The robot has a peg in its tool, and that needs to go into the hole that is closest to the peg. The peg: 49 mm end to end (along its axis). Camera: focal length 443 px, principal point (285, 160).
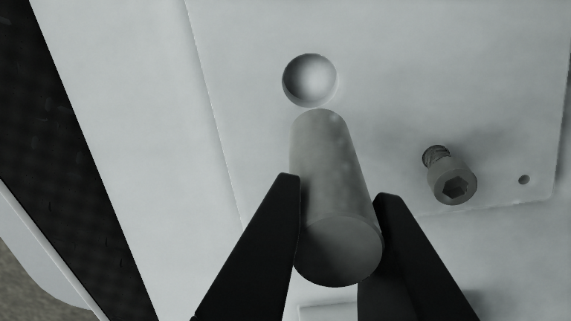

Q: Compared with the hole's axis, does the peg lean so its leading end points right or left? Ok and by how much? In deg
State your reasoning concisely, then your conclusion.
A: Leading end at (318, 136)
30 mm back along its center line: (328, 194)
If it were straight, that would be at (325, 194)
The difference has a component of 2.5 px right
At about 4.83 px/mm, that's 2.5 / 4.83 = 0.5 mm
Its rear end leans asin(0.5 / 30) = 1° that way, so its leading end points left
=> Left, 1 deg

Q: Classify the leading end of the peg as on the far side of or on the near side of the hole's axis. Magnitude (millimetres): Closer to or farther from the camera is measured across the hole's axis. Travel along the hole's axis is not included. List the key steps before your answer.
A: Leading end at (318, 136), hole at (310, 81)
Gap along the axis ≈ 23.4 mm
Pushed straight in, it lands at (315, 105)
Its miss has a component of 24.7 px to the far side
Scale that way ≈ 3.07 px/mm
Offset = 24.7 / 3.07 = 8.0 mm
=> Far side, 8.0 mm

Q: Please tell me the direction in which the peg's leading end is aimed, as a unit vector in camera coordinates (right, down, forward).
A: [0.00, -0.45, 0.89]

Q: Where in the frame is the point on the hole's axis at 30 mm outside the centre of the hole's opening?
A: (314, 117)

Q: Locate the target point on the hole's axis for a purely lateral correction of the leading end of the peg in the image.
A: (313, 108)

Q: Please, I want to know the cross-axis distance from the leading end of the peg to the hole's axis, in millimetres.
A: 8.1 mm
